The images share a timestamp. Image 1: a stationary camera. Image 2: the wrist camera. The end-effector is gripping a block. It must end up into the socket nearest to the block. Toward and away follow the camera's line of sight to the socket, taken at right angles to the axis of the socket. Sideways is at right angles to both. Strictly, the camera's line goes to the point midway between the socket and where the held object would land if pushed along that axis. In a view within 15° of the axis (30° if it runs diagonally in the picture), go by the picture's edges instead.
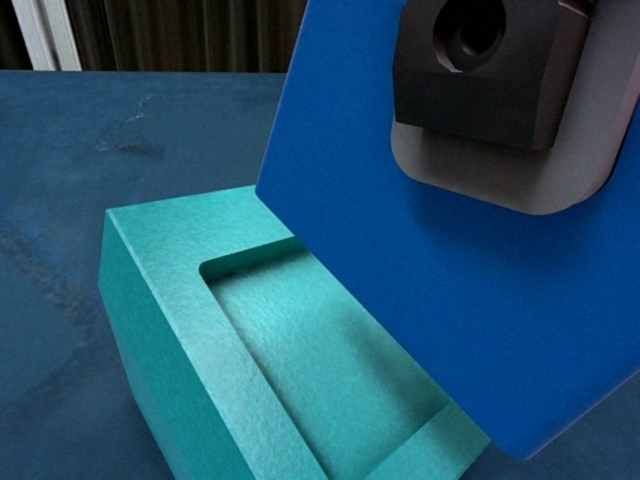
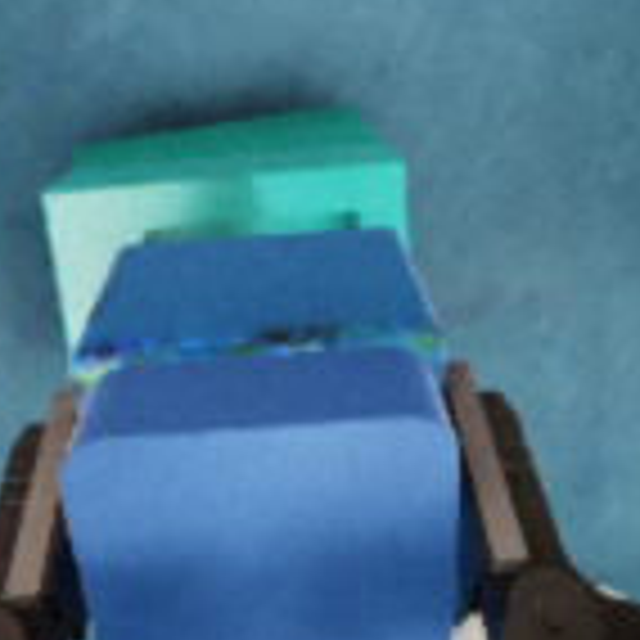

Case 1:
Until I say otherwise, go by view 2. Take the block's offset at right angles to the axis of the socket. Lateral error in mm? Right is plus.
1.2 mm
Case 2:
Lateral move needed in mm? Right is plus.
-1.2 mm
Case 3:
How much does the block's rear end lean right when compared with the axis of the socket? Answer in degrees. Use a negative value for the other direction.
-0.7
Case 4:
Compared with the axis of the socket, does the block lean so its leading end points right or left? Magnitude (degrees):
right, 0.7 degrees
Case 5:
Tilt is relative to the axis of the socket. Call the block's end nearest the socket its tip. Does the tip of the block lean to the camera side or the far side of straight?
It leans to the camera side, by 8.4°.
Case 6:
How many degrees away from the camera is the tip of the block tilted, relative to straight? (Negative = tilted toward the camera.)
-8.4°
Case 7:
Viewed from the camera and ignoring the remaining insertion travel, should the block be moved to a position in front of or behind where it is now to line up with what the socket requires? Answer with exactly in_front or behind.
behind
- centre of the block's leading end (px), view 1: (454, 255)
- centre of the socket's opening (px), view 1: (351, 319)
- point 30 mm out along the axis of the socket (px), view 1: (406, 252)
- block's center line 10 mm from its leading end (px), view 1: (478, 218)
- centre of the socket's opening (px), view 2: (262, 322)
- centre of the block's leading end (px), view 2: (267, 354)
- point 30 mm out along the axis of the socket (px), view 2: (263, 370)
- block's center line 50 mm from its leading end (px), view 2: (269, 523)
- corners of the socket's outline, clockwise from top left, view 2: (140, 229), (362, 209), (374, 408), (167, 429)
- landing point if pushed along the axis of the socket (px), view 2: (265, 293)
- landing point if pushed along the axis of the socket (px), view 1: (367, 348)
